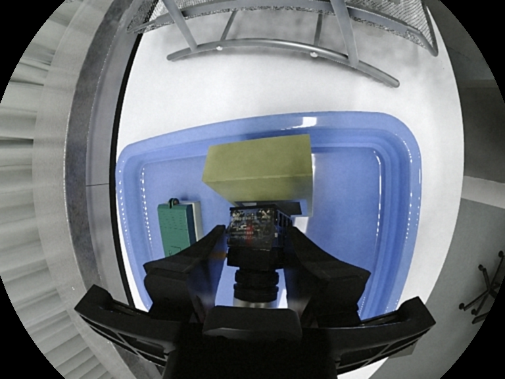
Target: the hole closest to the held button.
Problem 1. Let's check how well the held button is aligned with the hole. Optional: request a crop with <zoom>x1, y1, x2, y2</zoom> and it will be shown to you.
<zoom>180, 200, 340, 360</zoom>
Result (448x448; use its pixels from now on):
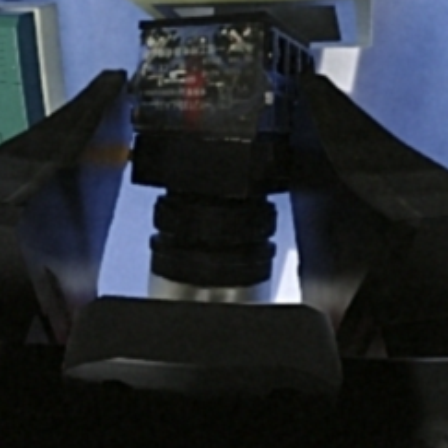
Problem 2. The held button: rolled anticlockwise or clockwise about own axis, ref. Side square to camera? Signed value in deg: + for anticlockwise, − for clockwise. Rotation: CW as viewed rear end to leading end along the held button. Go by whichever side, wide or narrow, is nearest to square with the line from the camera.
28
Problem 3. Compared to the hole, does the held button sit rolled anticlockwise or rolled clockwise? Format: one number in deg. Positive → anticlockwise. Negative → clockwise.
12
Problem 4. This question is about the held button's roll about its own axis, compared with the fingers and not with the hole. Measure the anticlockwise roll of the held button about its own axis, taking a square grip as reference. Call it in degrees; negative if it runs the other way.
28
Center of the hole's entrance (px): (264, 26)
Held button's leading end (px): (227, 31)
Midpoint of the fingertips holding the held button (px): (218, 98)
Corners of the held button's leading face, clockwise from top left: (138, 20), (266, 9), (310, 40), (200, 46)
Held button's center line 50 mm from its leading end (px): (213, 234)
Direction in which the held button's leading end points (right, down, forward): [0.07, -0.94, 0.35]
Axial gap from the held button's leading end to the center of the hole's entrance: 1.7 mm
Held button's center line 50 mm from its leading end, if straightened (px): (212, 235)
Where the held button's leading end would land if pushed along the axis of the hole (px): (228, 24)
